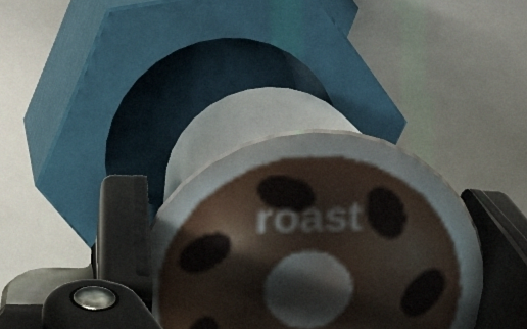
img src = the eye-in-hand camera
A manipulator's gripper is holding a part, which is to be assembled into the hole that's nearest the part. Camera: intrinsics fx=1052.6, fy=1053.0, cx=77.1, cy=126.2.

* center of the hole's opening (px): (223, 154)
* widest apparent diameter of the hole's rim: 239 px
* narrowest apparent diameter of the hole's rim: 218 px
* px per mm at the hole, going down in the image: 5.0
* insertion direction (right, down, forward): [-0.10, -0.31, 0.95]
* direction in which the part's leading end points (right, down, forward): [0.02, -0.34, 0.94]
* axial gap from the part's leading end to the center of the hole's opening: 0.0038 m
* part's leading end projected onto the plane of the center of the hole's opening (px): (259, 172)
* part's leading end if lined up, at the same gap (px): (228, 161)

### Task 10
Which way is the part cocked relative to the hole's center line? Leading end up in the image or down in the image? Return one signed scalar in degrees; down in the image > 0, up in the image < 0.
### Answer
-2

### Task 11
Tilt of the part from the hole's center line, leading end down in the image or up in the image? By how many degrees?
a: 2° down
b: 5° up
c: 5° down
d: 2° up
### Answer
d

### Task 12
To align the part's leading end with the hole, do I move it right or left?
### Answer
left

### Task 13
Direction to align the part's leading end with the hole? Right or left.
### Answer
left

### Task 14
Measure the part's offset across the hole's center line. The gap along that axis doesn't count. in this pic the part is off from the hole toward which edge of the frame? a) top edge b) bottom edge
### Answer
b

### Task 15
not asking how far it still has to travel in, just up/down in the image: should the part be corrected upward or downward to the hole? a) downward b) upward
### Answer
b
